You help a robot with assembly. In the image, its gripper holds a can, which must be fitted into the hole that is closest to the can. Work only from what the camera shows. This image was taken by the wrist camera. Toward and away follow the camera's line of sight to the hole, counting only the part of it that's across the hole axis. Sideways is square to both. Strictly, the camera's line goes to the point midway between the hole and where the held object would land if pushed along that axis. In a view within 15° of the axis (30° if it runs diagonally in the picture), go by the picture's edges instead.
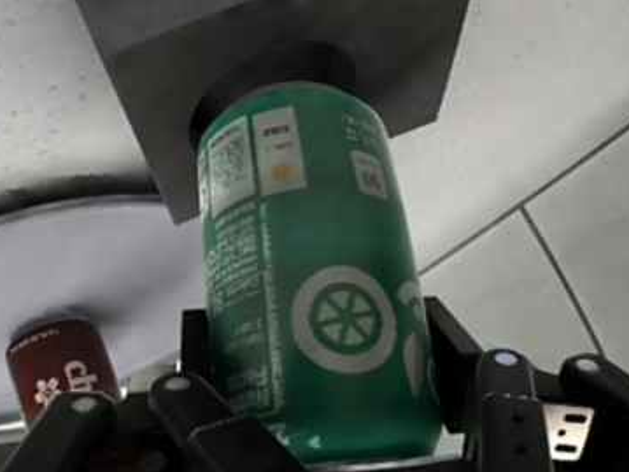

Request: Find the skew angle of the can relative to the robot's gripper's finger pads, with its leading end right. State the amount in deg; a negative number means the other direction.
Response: +1

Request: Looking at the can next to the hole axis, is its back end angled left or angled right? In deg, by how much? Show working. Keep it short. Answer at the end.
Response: Leading end at (289, 130)
50 mm back along its center line: (310, 278)
If it were straight, that would be at (365, 268)
The difference has a component of 52.4 px left
At about 3.64 px/mm, that's 52.4 / 3.64 = 14.4 mm
Its back end leans asin(14.4 / 50) = 17° that way, so its leading end points right
Final answer: Left, 17 deg

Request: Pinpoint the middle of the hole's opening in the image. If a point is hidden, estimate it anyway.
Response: (275, 108)

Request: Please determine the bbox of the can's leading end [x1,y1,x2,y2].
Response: [213, 78, 365, 173]

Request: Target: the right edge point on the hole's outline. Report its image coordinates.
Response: (354, 64)

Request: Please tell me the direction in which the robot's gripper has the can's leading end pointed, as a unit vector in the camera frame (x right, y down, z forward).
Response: [-0.03, -0.93, 0.37]

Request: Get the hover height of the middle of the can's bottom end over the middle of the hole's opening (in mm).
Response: 9.5 mm

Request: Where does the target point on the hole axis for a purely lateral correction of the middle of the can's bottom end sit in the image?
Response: (288, 131)

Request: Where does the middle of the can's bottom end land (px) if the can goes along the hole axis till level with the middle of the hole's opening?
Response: (276, 107)

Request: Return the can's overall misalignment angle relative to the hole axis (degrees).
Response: 19 deg
